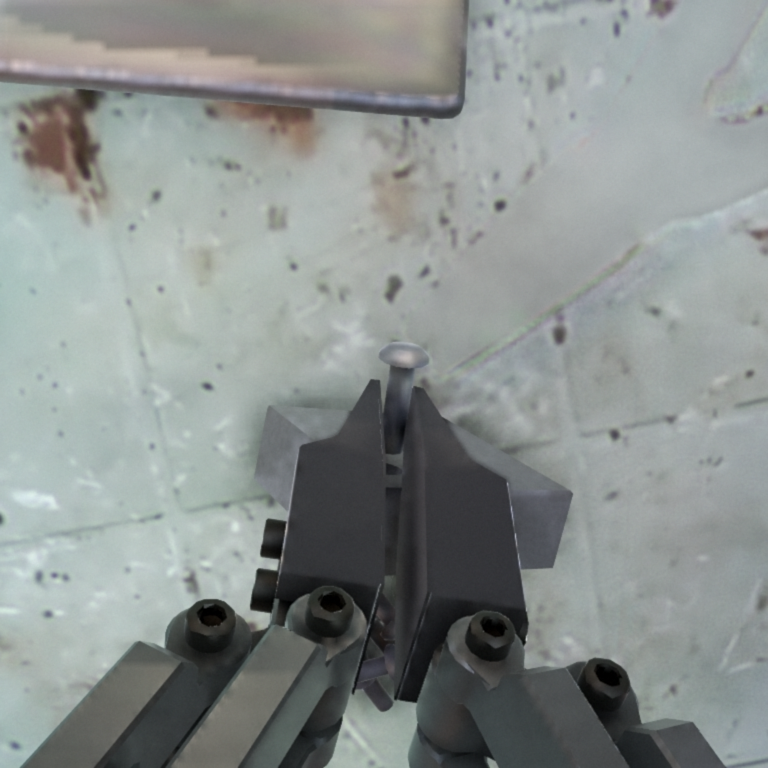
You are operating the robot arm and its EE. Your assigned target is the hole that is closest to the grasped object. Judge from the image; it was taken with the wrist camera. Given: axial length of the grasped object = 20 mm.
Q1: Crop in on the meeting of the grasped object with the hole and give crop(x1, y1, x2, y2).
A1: crop(290, 310, 470, 490)
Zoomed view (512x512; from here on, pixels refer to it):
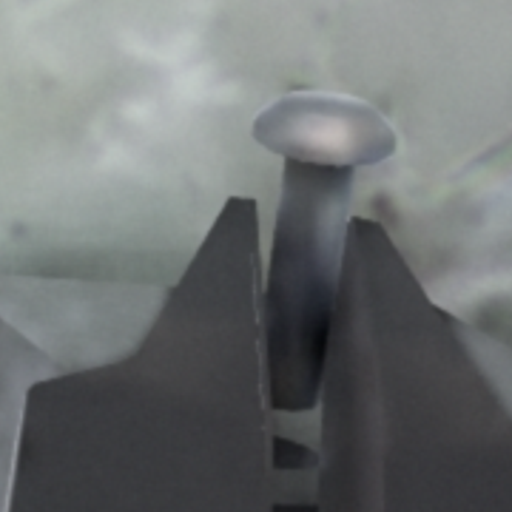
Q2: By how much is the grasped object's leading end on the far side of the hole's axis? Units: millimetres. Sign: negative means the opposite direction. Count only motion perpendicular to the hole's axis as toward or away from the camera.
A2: 5.2
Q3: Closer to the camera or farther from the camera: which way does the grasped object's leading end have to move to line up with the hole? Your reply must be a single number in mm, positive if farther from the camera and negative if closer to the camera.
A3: -5.2
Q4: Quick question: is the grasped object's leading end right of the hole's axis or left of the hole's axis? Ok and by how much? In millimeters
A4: Right, 0.4 mm
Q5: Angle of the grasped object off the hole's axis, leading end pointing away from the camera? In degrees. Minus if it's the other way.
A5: 9
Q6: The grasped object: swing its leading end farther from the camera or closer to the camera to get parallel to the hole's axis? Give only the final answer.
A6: Closer
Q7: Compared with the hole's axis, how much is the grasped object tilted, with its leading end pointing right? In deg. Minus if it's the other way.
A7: 4
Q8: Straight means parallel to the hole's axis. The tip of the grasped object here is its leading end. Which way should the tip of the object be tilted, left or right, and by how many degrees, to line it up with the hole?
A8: Left, 4 degrees
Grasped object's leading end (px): (285, 397)
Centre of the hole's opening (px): (267, 449)
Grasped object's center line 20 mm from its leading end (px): (329, 106)
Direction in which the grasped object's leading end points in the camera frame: [-0.13, 0.93, 0.35]
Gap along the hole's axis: 2.2 mm
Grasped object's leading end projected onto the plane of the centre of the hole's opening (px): (278, 428)
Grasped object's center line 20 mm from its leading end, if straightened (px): (353, 98)
